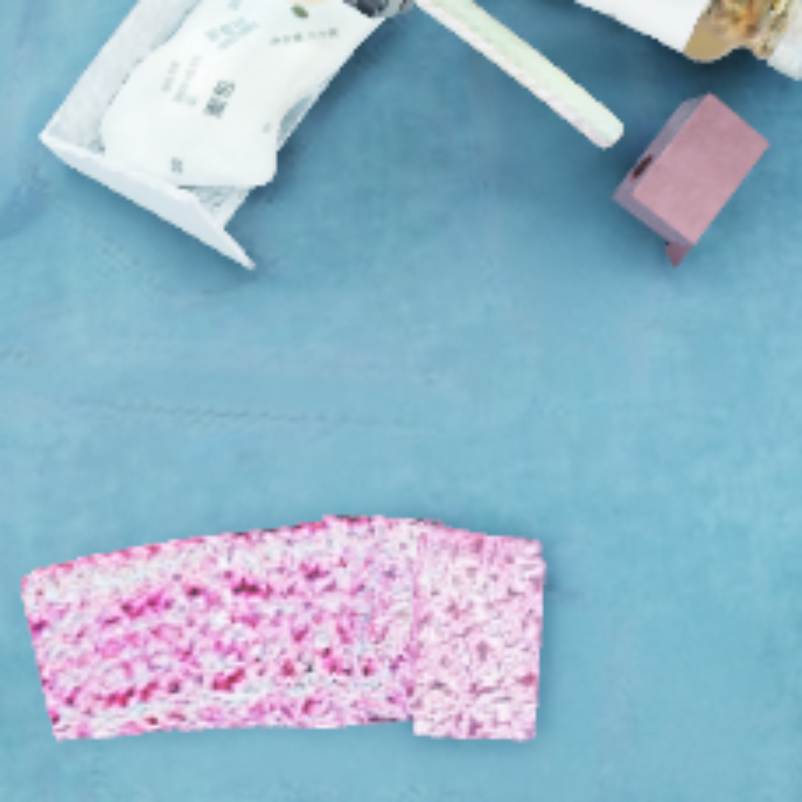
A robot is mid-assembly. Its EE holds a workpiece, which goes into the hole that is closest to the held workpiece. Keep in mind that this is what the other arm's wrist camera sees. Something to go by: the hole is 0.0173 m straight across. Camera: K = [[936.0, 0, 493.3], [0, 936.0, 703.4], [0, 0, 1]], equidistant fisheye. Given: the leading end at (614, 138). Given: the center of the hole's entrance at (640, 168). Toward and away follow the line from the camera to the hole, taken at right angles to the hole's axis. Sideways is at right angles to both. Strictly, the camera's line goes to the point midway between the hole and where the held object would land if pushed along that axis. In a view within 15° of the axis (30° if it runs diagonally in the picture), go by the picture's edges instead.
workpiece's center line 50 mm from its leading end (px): (530, 68)
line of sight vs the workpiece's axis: 75°
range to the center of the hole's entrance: 44.5 cm
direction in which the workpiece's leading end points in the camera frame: [0.76, 0.42, 0.49]
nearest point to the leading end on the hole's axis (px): (610, 145)
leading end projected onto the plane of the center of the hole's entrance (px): (644, 160)

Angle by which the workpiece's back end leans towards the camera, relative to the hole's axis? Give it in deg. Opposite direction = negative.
5

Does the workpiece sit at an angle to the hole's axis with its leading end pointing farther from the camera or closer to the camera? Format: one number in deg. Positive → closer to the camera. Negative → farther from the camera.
-5

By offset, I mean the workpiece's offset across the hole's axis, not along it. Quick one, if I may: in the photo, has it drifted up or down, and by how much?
Up, 4 mm

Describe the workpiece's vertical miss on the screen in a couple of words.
Too far up

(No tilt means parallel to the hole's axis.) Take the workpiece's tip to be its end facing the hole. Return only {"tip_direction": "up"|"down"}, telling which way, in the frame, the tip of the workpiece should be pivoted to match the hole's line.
{"tip_direction": "up"}

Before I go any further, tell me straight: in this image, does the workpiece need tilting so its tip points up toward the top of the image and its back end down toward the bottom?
Yes
